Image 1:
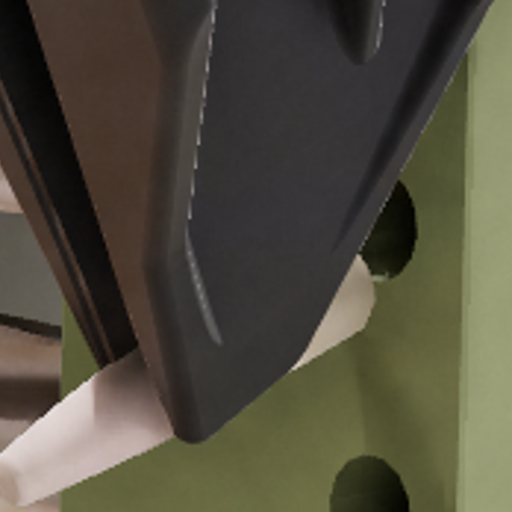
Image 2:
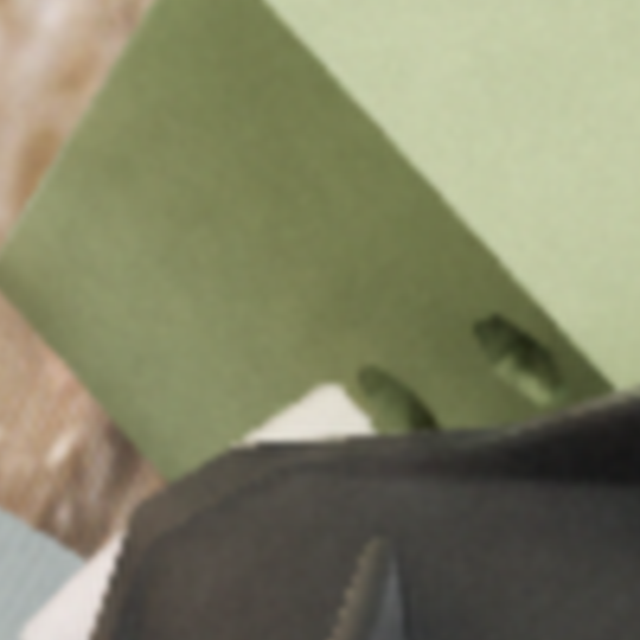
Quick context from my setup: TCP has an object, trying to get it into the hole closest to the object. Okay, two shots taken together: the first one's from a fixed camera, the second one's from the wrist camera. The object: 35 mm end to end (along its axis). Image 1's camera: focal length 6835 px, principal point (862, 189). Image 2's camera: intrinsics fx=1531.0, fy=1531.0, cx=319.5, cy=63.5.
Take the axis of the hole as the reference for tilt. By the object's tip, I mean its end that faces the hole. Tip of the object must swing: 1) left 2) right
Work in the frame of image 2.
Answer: 1
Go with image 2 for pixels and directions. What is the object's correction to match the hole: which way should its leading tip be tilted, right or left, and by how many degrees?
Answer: Left, 12 degrees
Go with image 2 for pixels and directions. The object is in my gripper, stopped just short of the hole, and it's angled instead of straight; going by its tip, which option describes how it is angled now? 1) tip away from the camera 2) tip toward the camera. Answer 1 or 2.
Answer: 2
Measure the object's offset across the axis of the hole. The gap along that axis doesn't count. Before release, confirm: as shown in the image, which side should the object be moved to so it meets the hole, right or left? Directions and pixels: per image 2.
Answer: Right
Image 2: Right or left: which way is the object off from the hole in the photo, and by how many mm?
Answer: Left, 1.7 mm
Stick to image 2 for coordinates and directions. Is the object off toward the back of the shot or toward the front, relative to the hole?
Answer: Toward the back
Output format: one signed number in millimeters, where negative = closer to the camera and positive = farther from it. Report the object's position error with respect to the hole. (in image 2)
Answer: 3.8
